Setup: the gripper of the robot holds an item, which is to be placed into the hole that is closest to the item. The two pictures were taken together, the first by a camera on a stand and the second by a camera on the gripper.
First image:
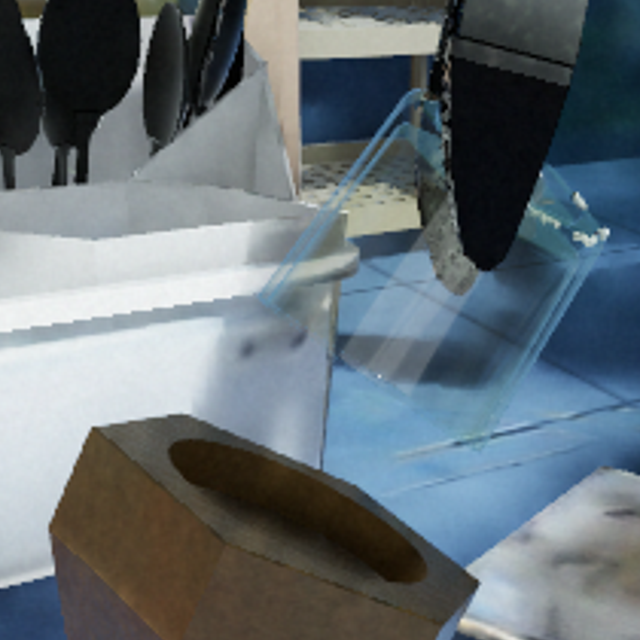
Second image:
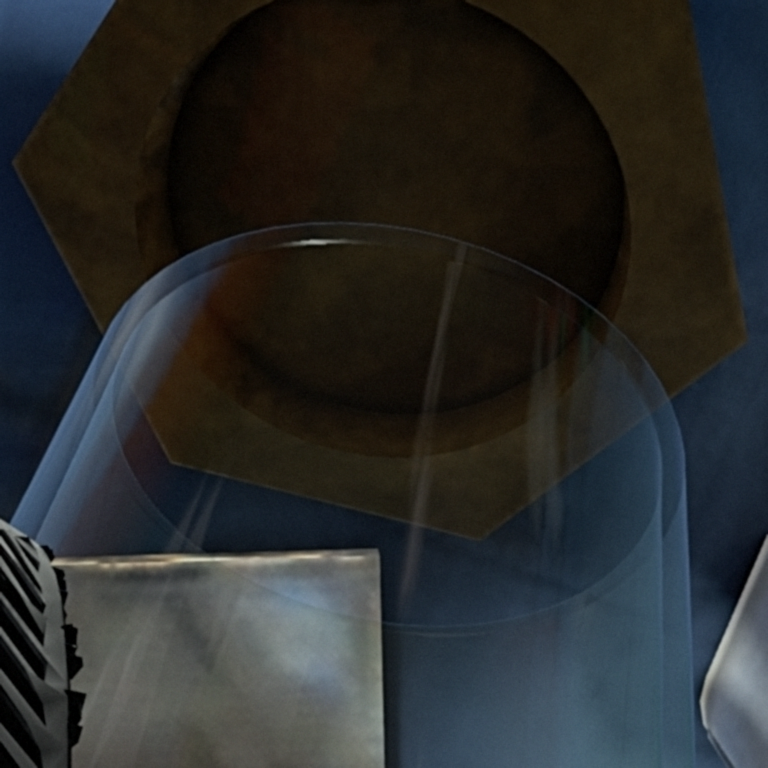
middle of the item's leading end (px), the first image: (370, 377)
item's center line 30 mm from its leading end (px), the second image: (328, 686)
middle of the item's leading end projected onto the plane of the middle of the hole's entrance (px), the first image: (311, 499)
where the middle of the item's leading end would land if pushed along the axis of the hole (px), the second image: (416, 330)
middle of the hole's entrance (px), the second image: (374, 252)
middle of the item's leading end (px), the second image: (377, 470)
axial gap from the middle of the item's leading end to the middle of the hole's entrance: 39.1 mm
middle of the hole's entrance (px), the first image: (302, 509)
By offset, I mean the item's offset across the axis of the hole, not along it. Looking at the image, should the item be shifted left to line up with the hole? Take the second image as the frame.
Yes
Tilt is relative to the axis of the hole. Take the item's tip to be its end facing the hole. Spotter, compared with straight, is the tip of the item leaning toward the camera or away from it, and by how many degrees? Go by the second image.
Toward the camera, 12.3°
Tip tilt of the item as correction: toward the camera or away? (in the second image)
As correction, the tip should be tilted 12.3° away from the camera.
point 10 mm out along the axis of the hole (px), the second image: (363, 278)
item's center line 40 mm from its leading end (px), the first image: (450, 255)
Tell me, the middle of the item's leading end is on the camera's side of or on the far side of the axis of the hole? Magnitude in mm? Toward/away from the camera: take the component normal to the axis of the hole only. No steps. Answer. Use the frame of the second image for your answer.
far side, 10.6 mm
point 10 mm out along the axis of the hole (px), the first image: (318, 478)
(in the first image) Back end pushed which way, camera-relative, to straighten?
Toward the camera.
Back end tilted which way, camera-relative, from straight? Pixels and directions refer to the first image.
Away from the camera.
